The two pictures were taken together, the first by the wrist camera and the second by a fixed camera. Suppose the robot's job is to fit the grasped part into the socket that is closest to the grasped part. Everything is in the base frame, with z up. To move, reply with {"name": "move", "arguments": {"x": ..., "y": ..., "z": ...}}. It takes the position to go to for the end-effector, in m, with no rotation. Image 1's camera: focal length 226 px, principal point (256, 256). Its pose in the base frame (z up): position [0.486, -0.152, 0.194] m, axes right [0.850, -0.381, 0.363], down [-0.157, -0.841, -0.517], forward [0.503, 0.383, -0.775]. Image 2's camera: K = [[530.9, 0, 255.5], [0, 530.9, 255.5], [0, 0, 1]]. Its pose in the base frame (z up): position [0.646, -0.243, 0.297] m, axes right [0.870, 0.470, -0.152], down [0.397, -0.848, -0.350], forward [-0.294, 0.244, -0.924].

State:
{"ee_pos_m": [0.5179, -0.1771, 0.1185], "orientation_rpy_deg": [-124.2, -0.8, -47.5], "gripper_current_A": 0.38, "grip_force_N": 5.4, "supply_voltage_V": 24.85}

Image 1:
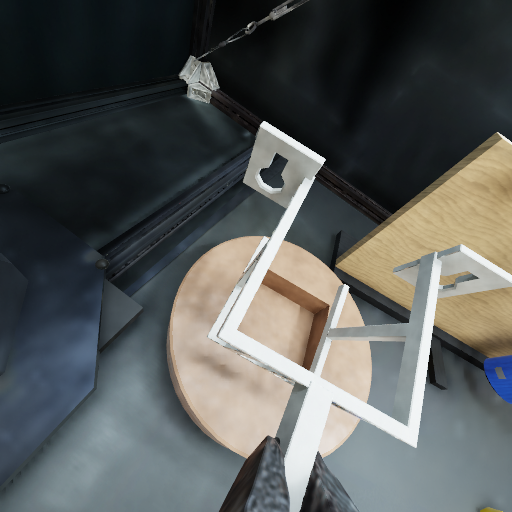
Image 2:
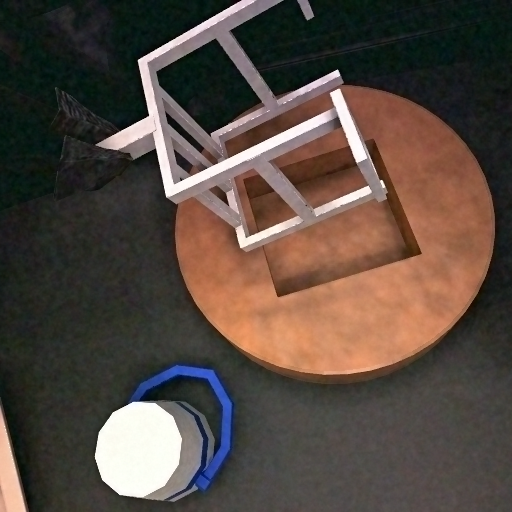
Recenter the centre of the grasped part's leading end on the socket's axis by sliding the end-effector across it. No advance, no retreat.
{"name": "move", "arguments": {"x": 0.5366, "y": -0.1811, "z": 0.1185}}
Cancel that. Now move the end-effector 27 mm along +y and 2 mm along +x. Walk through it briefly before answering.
Now at [0.5179, -0.1771, 0.1185]
Move by [0.0020, 0.0270, 0.0000]
x: 0.5179 + 0.0020 = 0.5199
y: -0.1771 + 0.0270 = -0.1501
z: 0.1185 + 0.0000 = 0.1185
Final answer: {"name": "move", "arguments": {"x": 0.5199, "y": -0.1501, "z": 0.1185}}
